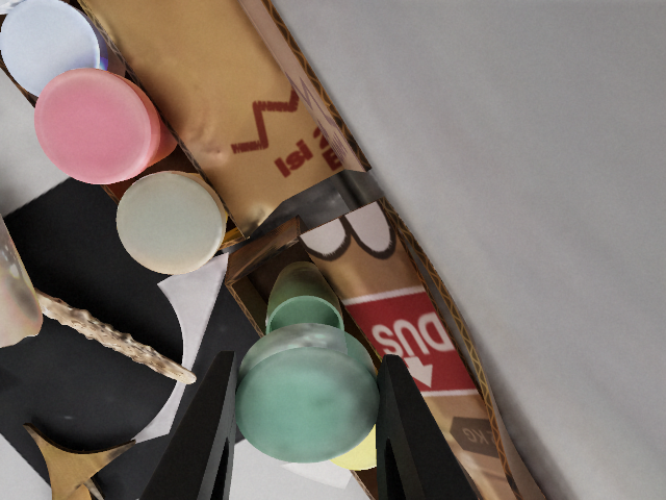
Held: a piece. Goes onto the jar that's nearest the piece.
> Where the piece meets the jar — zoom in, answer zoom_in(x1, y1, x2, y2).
zoom_in(170, 200, 460, 490)
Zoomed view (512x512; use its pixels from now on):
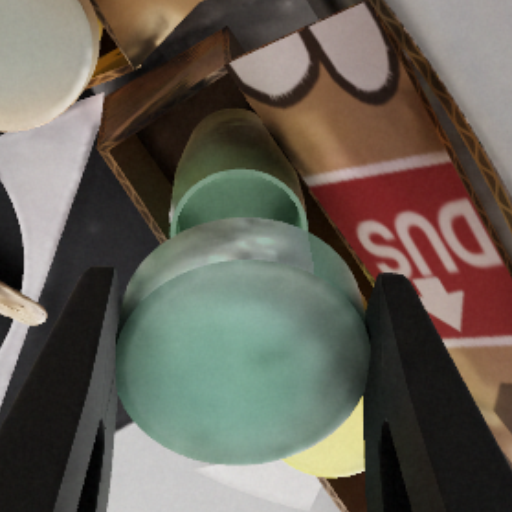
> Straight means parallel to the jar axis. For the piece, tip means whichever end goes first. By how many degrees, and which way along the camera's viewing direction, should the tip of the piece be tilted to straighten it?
8° away from the camera
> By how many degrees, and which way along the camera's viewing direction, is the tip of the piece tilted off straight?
8° toward the camera
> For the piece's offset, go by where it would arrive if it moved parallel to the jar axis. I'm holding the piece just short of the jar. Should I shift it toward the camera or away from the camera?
I should shift it away from the camera.
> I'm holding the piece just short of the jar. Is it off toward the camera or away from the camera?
It's off toward the camera.
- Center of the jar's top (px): (239, 234)
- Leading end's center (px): (242, 320)
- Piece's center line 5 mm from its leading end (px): (243, 347)
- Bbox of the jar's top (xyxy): [169, 169, 307, 297]
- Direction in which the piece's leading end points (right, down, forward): [-0.07, -0.37, 0.93]
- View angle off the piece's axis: 38°
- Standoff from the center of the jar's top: 43.6 mm
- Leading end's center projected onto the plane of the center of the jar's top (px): (234, 193)
